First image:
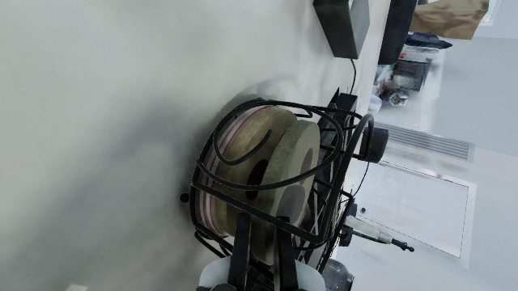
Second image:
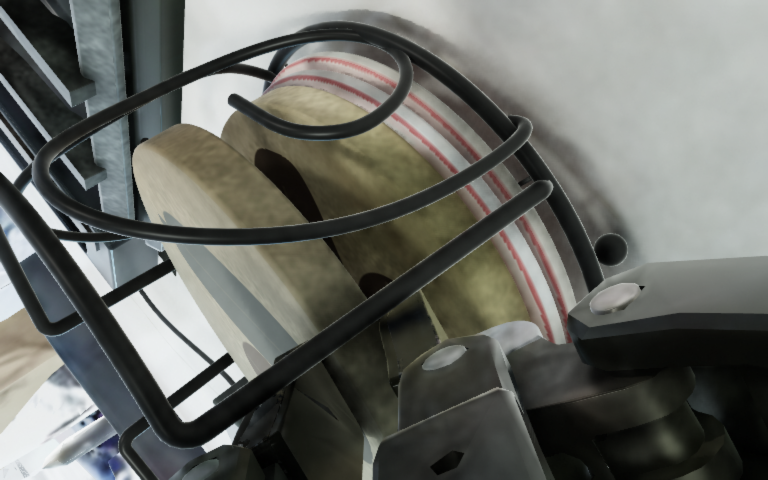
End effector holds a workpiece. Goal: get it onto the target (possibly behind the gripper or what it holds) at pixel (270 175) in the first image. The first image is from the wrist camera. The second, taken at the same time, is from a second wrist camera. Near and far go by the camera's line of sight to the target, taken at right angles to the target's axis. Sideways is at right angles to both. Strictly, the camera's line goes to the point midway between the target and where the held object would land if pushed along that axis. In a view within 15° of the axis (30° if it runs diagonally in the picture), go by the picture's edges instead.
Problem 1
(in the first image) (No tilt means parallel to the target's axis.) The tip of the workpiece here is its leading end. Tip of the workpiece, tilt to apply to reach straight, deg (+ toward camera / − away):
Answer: -3°

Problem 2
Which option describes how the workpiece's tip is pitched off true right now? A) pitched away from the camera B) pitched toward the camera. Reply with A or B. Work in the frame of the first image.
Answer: B

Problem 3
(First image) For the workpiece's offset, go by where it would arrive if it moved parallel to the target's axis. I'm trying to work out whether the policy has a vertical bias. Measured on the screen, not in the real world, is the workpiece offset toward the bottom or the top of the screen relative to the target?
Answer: Bottom

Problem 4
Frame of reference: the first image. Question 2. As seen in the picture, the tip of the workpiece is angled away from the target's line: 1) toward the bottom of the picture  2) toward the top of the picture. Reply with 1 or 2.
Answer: 1

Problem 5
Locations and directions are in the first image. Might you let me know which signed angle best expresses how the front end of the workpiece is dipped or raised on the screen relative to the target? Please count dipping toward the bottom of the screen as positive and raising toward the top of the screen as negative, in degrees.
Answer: +4°
